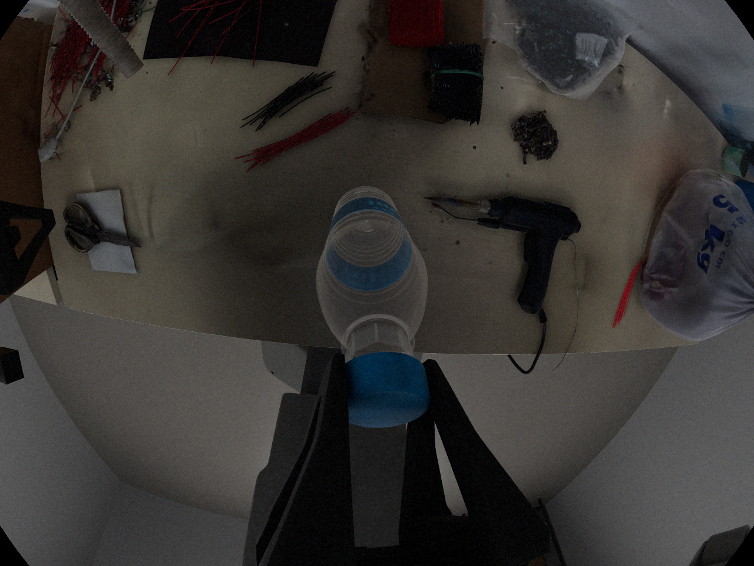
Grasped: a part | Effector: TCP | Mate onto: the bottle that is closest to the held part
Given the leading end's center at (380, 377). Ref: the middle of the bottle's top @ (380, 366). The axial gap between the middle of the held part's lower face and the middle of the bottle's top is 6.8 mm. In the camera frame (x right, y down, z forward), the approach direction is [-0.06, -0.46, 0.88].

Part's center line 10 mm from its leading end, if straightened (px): (382, 397)
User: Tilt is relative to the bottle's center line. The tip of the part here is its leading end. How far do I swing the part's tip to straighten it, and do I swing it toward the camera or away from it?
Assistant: 13.3°, away from the camera
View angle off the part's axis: 58.5°
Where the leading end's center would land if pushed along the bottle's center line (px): (379, 364)
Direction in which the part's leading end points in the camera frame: [-0.07, -0.65, 0.75]
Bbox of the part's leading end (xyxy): [336, 350, 424, 397]
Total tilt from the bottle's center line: 13.3°
